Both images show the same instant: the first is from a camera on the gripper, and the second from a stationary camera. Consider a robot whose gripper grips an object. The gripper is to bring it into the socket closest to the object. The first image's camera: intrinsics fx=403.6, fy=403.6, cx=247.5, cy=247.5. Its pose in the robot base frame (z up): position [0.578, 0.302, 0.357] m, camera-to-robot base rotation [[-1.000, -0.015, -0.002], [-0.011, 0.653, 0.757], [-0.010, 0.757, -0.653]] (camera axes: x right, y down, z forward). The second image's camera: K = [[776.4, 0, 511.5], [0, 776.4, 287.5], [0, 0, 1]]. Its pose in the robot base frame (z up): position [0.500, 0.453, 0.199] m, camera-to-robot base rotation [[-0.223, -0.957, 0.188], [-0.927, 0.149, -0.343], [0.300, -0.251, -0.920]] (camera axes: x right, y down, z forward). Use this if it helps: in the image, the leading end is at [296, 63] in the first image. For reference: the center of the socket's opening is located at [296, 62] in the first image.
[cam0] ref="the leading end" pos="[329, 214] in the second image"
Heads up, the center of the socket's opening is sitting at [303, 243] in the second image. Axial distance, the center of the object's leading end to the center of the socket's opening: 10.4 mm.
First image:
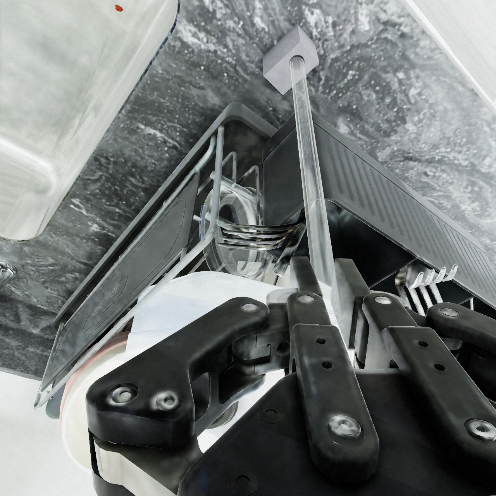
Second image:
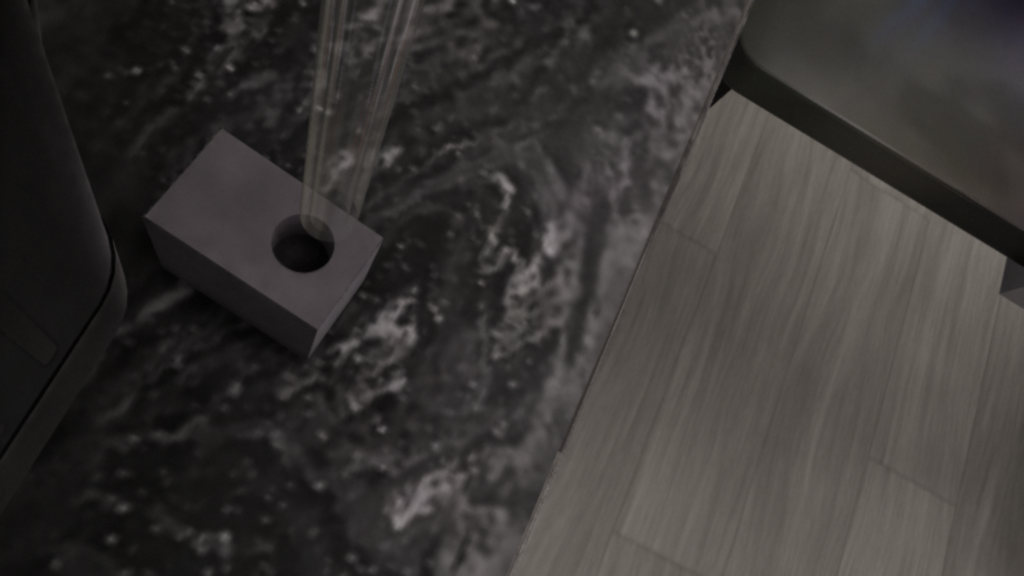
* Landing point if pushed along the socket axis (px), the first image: [295, 56]

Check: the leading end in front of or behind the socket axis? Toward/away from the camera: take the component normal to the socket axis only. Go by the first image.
In front

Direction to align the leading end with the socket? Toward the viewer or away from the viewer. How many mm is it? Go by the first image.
Away, 4.3 mm
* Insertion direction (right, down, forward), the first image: [0.01, -0.76, 0.65]
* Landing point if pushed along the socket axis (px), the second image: [324, 233]
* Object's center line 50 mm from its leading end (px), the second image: [359, 66]

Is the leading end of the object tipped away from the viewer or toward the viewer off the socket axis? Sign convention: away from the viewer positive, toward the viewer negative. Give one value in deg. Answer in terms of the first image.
-1

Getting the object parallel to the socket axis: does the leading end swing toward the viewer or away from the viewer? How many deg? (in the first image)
Away, 1°

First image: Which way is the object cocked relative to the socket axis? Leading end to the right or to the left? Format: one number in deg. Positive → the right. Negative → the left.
1

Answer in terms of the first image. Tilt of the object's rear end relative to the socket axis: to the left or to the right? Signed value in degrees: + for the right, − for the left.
-1
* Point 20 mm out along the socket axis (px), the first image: [298, 75]
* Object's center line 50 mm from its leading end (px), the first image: [301, 100]
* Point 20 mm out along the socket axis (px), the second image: [309, 205]
